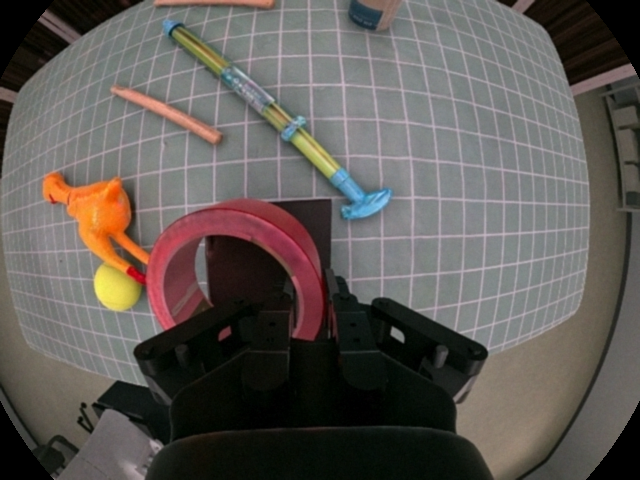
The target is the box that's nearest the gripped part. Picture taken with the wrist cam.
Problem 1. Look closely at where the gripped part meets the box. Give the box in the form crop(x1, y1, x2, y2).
crop(140, 140, 400, 400)
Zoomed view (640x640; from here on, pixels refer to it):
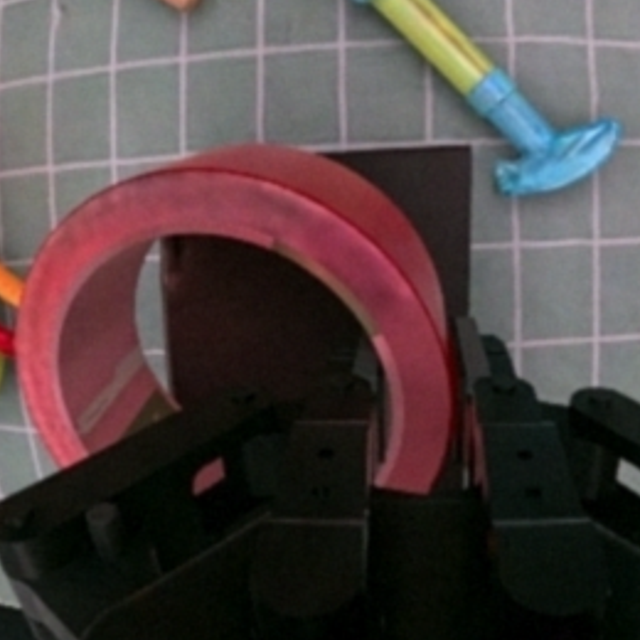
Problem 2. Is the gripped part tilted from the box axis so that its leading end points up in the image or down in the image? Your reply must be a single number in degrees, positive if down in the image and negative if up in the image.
-10
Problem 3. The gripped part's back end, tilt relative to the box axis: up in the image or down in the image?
Down
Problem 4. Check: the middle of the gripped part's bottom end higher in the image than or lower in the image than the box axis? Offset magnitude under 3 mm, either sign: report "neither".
Higher
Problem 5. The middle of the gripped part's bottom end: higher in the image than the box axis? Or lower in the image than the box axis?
Higher
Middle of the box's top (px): (309, 339)
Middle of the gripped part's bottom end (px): (261, 329)
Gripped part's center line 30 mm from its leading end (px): (234, 379)
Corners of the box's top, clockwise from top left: (155, 152), (473, 150), (465, 504), (180, 492)
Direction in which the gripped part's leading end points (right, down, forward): [-0.06, -0.28, 0.96]
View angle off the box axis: 18 degrees
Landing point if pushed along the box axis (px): (271, 319)
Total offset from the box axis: 13.1 mm
